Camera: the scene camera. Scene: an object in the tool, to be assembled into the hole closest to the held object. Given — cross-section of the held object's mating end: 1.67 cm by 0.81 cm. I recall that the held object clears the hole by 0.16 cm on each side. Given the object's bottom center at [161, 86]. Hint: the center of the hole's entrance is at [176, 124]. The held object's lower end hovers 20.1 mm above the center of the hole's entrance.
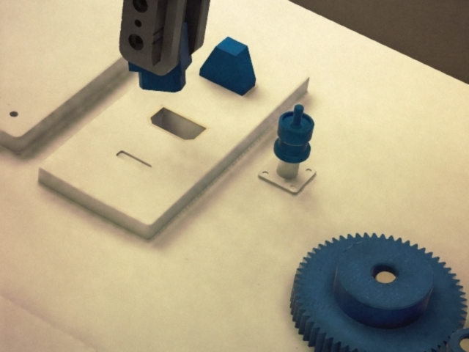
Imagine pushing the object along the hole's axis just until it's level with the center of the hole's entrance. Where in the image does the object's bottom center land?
[157, 127]

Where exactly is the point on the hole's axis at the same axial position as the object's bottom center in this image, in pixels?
[182, 83]

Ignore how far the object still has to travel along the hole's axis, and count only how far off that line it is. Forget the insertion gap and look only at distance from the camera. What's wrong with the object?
Too close to the camera.

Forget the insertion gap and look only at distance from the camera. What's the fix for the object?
Move it away from the camera.

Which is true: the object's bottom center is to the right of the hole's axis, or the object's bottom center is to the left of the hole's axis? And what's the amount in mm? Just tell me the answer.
7.4 mm left

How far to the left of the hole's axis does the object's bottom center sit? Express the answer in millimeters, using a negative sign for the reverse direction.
7.4

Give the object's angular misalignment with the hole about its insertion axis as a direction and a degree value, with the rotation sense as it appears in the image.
anticlockwise 14 deg

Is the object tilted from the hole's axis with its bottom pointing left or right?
Right

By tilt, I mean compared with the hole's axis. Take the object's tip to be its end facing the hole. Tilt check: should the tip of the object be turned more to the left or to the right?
left

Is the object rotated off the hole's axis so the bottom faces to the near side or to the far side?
Near side

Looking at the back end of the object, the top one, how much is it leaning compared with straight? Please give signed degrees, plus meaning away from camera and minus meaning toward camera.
+10°
